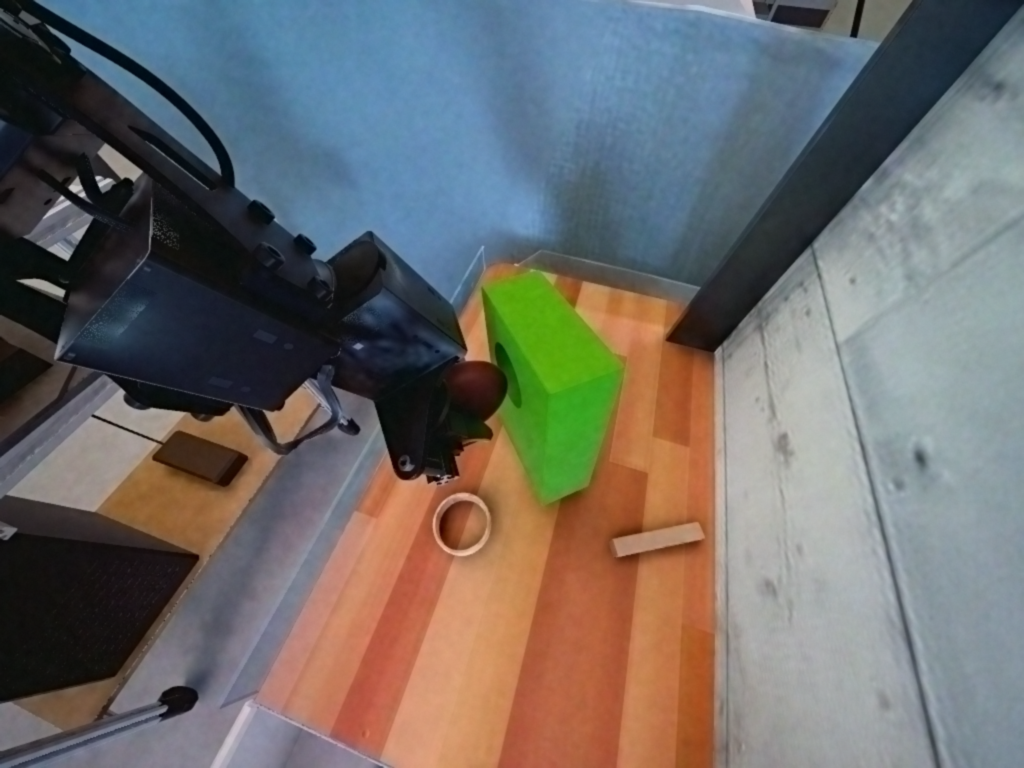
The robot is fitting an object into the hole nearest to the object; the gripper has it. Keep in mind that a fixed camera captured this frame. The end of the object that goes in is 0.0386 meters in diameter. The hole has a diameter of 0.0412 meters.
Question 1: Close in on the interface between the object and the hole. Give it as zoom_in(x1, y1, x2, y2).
zoom_in(440, 300, 560, 420)
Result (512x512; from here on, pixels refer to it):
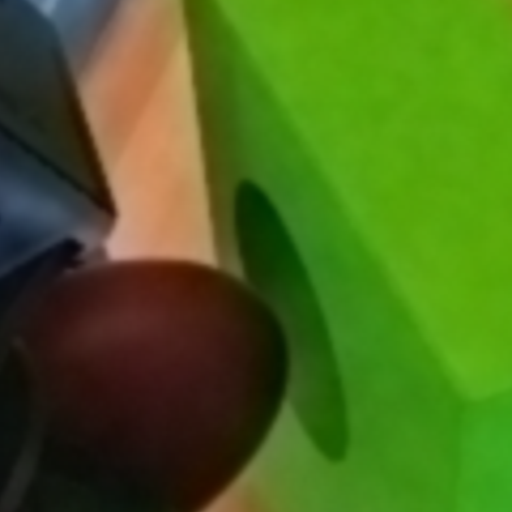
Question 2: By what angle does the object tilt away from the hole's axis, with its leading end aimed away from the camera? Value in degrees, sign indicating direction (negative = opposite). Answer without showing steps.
-16.4
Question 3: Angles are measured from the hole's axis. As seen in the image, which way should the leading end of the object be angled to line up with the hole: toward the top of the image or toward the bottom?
bottom
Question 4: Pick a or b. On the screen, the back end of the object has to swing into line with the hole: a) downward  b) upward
b
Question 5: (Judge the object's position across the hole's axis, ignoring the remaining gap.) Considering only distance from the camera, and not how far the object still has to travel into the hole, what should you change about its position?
Move it farther from the camera
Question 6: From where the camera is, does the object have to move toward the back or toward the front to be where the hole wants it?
back
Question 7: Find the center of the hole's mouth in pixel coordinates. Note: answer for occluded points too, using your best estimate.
[288, 322]
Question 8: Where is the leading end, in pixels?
[278, 317]
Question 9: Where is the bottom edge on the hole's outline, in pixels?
[336, 463]
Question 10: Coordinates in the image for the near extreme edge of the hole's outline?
[322, 311]
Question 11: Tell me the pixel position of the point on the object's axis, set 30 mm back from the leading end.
[80, 421]
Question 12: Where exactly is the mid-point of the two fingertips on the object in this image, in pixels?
[115, 446]
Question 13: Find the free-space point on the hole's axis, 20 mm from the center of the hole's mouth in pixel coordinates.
[152, 369]
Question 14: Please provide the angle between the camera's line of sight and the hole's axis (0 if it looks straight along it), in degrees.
77.5 deg
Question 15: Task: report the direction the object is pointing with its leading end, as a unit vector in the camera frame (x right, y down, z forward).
[0.89, -0.46, -0.07]
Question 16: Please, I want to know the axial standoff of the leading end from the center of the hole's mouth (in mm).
3 mm
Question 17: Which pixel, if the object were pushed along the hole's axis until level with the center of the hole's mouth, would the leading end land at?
[300, 310]
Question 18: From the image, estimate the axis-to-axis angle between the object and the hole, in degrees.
18.5 deg
